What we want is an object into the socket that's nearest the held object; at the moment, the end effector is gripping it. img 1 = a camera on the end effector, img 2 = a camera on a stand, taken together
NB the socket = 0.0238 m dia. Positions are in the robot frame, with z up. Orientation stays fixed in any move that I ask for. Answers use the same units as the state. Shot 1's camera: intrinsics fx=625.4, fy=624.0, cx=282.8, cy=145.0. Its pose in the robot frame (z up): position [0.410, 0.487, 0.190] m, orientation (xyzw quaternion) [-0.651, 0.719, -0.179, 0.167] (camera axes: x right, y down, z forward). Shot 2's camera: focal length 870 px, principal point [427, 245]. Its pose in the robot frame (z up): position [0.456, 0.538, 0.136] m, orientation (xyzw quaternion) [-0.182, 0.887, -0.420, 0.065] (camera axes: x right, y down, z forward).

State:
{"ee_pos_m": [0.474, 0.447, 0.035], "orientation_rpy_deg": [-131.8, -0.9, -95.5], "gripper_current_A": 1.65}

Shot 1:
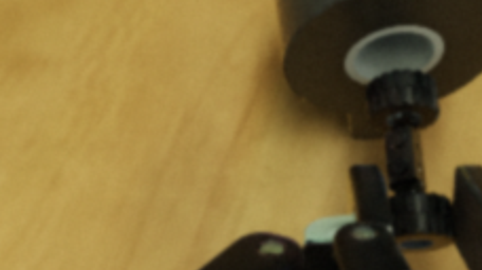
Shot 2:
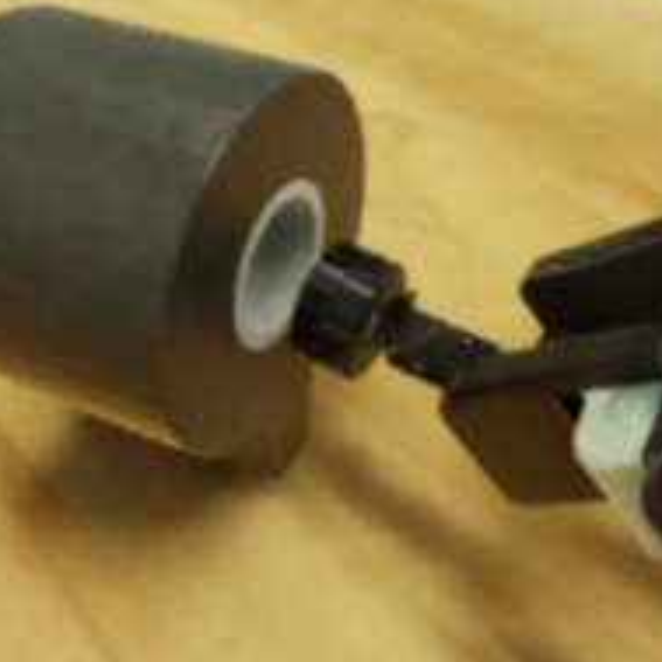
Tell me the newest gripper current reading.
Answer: 1.65 A
